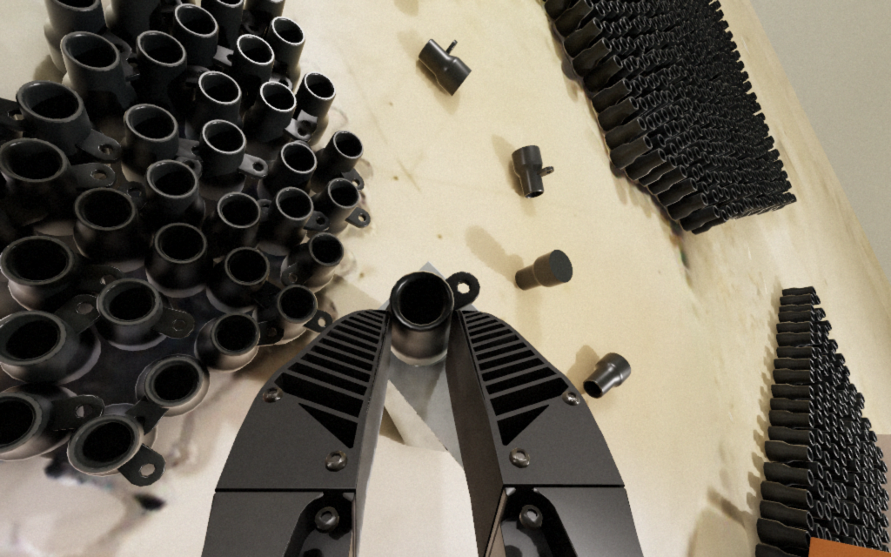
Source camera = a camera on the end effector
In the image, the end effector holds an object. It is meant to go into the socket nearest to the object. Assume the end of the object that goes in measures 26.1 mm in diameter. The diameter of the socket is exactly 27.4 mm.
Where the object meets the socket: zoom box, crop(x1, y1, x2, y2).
crop(320, 230, 500, 410)
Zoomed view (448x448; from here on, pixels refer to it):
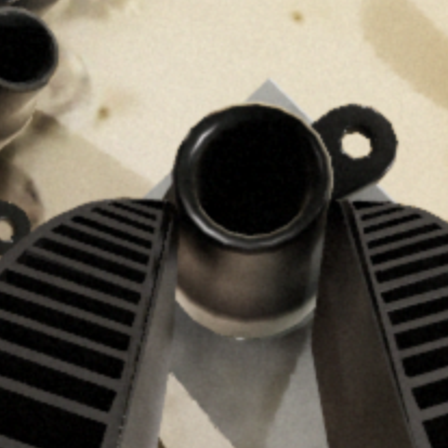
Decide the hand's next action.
Swing the object's rear end 14° left and 3° down in the image, pivoting on its leading end. Shift the object 0.6 mm up in the image. Then push it straight in.
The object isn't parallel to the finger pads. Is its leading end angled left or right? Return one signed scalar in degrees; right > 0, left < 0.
2
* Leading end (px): [249, 252]
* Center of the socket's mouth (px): [256, 251]
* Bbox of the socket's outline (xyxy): [173, 168, 341, 339]
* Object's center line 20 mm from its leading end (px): [250, 220]
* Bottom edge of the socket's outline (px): [255, 341]
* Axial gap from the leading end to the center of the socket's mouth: 4.1 mm
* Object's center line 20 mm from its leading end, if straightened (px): [214, 229]
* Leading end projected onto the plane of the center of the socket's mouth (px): [255, 255]
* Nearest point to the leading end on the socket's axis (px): [250, 247]
